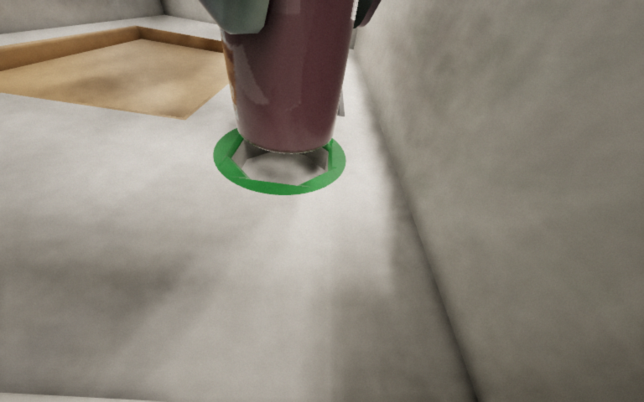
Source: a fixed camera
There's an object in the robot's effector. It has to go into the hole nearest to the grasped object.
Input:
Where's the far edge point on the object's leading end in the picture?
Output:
(287, 110)
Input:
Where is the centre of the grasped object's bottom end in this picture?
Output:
(287, 129)
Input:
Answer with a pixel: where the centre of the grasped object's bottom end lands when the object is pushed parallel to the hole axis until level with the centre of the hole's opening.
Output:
(286, 148)
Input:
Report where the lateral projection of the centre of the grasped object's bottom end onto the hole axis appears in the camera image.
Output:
(283, 131)
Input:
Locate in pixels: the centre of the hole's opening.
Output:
(283, 150)
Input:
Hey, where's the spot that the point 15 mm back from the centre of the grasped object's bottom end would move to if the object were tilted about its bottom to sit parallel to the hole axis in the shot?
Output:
(288, 78)
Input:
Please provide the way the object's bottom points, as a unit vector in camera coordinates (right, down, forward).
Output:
[-0.13, 0.69, 0.71]
